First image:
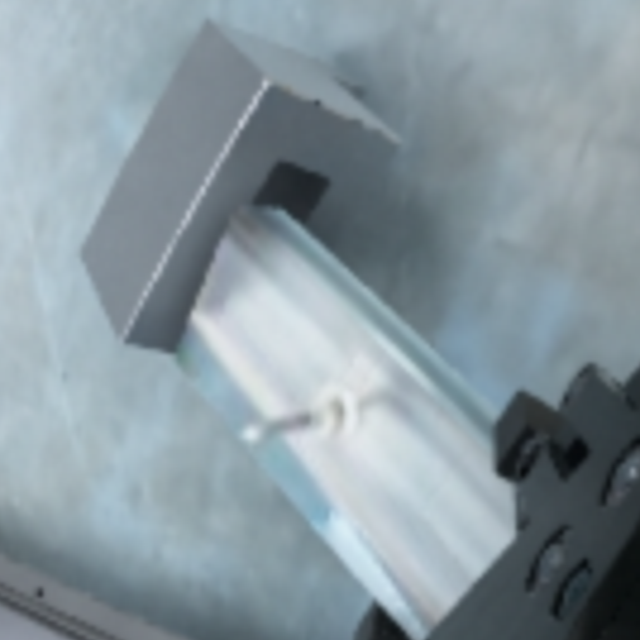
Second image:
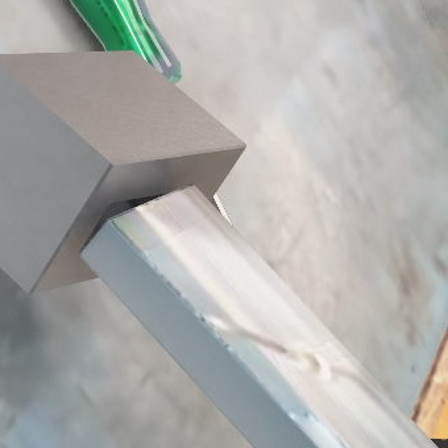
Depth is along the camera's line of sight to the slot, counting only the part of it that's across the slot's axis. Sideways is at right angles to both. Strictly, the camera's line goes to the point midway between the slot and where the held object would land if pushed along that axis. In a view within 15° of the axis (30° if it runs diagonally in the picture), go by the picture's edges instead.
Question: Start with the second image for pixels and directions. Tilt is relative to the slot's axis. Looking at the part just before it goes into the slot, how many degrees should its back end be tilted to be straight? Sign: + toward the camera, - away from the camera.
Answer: +6°
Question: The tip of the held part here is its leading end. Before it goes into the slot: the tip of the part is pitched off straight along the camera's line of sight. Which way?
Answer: Toward the lens
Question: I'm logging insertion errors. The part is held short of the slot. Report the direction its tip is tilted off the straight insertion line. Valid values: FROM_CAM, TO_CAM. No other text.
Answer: TO_CAM
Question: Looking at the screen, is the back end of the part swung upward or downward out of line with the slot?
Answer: downward
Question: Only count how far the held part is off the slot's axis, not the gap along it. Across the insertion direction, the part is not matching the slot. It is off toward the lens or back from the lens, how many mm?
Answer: Toward the lens, 9.2 mm.
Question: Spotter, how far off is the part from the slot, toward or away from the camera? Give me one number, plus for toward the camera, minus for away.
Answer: +9.2 mm
